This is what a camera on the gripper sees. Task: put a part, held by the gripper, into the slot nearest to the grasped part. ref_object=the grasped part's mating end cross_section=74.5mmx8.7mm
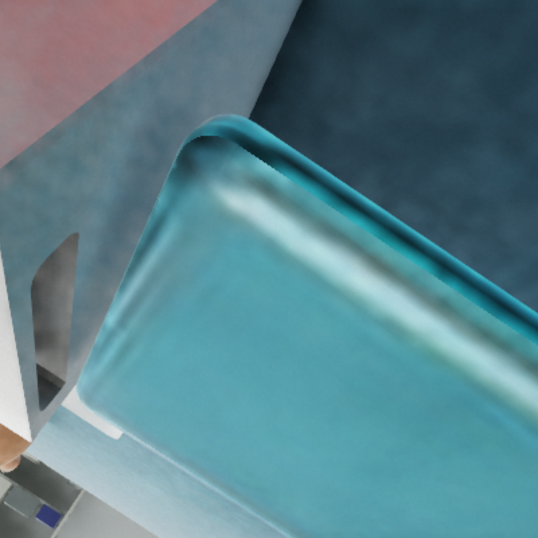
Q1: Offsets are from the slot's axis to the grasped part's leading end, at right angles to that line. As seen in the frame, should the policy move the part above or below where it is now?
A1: Below
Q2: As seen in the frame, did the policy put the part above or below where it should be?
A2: Above
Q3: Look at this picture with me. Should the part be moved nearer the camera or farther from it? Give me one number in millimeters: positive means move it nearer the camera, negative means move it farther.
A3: -19 mm
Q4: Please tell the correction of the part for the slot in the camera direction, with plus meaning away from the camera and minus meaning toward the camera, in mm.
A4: +19 mm
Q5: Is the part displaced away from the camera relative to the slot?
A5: No
